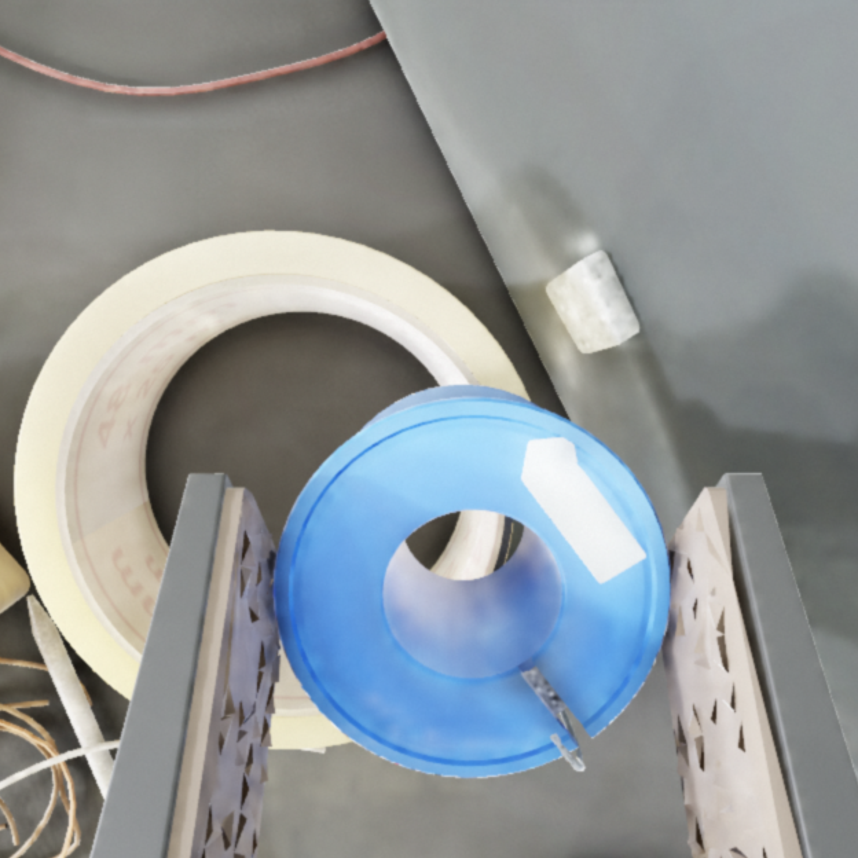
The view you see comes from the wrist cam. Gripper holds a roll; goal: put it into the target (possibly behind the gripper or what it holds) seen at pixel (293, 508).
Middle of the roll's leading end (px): (463, 521)
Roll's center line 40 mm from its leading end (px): (471, 589)
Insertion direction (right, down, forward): [-0.12, -0.20, 0.97]
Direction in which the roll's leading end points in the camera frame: [-0.01, -0.22, 0.97]
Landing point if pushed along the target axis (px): (459, 515)
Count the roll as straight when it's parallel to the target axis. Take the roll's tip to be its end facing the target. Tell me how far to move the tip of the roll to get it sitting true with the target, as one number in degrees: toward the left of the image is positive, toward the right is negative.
6°
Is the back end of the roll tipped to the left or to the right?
left
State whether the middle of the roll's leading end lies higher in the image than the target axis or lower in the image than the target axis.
Lower
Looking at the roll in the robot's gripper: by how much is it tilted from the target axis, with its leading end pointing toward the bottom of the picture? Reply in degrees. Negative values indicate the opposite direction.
-1
